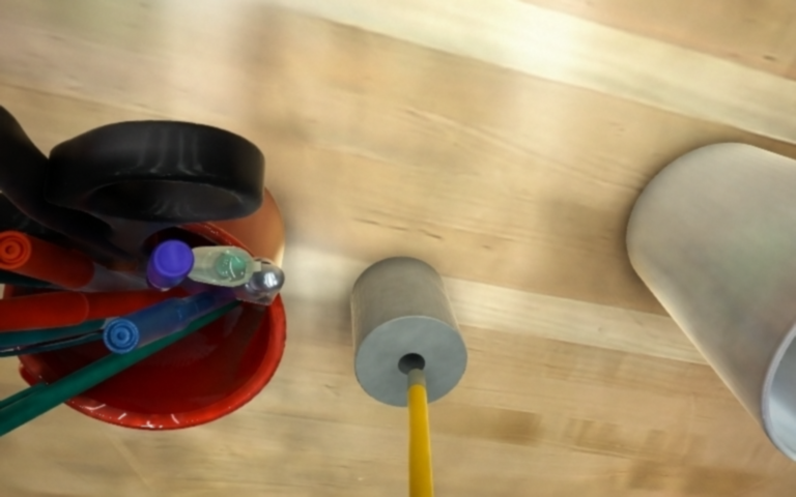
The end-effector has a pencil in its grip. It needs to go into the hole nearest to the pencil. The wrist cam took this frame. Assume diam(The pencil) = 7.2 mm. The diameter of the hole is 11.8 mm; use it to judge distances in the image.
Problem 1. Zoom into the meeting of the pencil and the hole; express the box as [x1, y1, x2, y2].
[350, 290, 490, 430]
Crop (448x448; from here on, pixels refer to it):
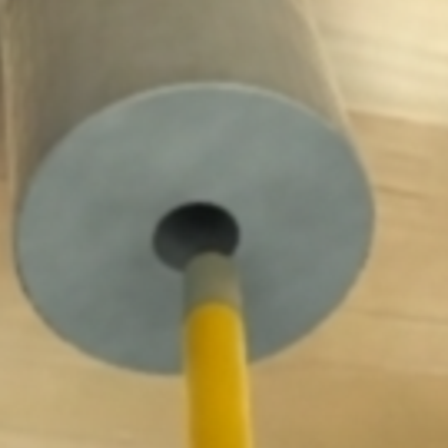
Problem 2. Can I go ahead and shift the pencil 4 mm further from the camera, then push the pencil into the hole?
Not yet. Tilt the pencil's rear end 4° to the right and 12° further from the camera, pivoting on its leading end. Then make that move, and slide it straight in.
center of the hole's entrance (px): (196, 238)
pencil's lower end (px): (210, 270)
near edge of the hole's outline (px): (189, 203)
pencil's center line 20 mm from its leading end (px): (214, 351)
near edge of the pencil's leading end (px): (207, 248)
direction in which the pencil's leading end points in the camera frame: [0.01, -0.27, 0.96]
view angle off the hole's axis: 39°
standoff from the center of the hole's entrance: 12 mm
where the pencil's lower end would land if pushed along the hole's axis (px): (199, 215)
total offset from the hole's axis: 4 mm
